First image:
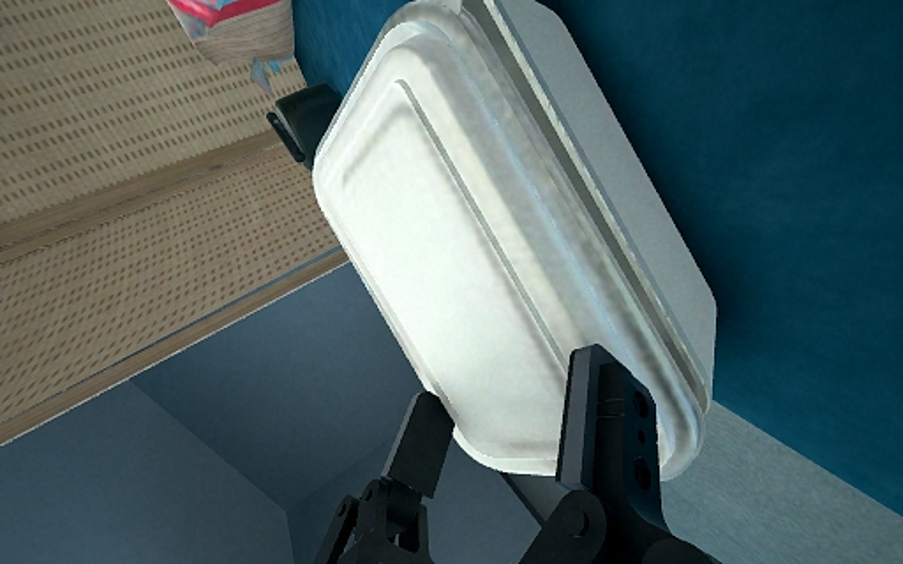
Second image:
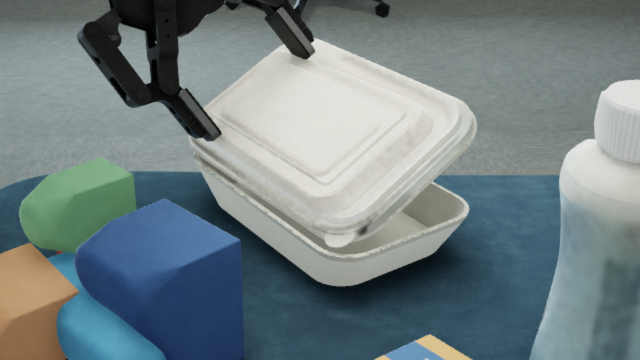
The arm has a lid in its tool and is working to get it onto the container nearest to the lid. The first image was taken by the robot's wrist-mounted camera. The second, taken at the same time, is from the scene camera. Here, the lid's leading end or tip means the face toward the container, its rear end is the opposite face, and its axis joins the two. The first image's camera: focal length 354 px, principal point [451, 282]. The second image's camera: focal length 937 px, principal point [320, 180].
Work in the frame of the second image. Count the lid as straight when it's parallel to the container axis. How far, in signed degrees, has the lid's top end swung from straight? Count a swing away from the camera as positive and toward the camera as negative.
-17.7°
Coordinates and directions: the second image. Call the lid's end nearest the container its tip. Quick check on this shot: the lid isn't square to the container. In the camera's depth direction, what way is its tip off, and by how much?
Away from the camera, 17.7°
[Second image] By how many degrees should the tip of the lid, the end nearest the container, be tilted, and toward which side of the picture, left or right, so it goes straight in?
20.5° to the left
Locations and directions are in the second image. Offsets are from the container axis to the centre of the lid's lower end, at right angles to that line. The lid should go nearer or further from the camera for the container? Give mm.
Nearer, 9.4 mm.
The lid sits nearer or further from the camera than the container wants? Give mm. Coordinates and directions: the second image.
Further, 9.4 mm.
